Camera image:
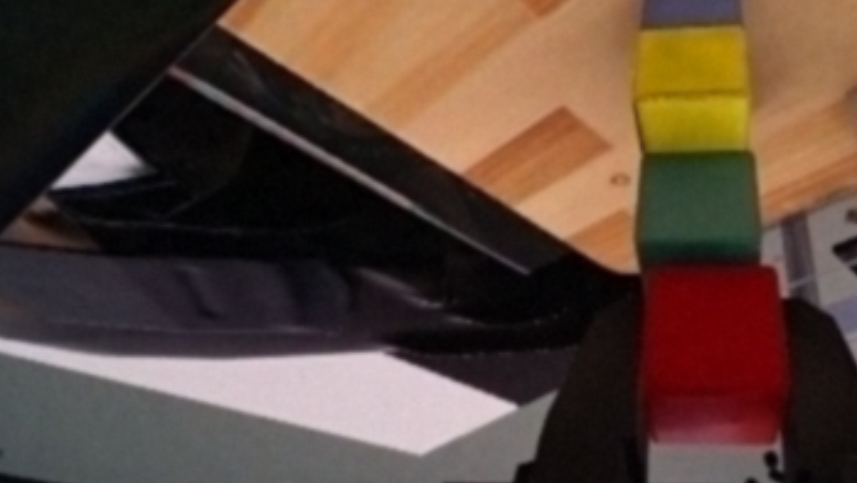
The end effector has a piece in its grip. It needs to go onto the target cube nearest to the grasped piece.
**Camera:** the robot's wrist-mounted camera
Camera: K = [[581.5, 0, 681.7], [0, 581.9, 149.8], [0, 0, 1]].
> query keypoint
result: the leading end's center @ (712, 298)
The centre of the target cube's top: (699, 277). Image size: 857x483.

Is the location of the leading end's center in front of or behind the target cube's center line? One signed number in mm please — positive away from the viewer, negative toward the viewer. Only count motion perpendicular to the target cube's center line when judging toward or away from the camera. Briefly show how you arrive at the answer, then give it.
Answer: Leading end at (712, 298), target cube at (699, 277)
Gap along the axis ≈ 2.6 mm
Pushed straight on, it lands at (712, 288)
Its miss has a component of 10.8 px away from the viewer
Scale that way ≈ 2.16 px/mm
Offset = 10.8 / 2.16 = 5.0 mm
So: 5.0

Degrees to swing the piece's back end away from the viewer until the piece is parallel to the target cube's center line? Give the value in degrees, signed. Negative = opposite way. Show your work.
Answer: If it were straight, the piece would be seen about 61° from end-on
It's seen about 60° from end-on
Its back end leans 61 - 60 = 1° toward the viewer, so its leading end points away from the viewer
So: 1

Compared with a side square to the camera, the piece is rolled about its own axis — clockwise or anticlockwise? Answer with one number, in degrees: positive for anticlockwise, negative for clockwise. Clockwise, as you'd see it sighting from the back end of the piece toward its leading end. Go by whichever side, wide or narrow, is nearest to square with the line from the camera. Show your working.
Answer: Across its leading end, its midline runs from (653, 298) to (772, 297)
Square to the camera, that would run from (653, 298) to (772, 297)
So it's rolled about 0°
So: 0

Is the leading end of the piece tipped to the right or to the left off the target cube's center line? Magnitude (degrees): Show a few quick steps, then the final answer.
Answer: Leading end at (712, 298)
20 mm back along its center line: (714, 378)
If it were straight, that would be at (714, 379)
The difference has a component of 0.2 px to the left
At about 4.55 px/mm, that's 0.2 / 4.55 = 0.0 mm
Its back end leans asin(0.0 / 20) = 0° that way
So: 0 degrees

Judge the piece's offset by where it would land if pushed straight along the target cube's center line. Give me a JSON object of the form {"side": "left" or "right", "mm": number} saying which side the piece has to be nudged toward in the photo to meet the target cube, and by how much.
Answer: {"side": "left", "mm": 3.0}
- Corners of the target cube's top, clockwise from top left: (633, 243), (762, 241), (757, 307), (646, 308)
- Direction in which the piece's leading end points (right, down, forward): [0.02, -0.71, 0.70]
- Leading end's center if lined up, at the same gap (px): (699, 287)
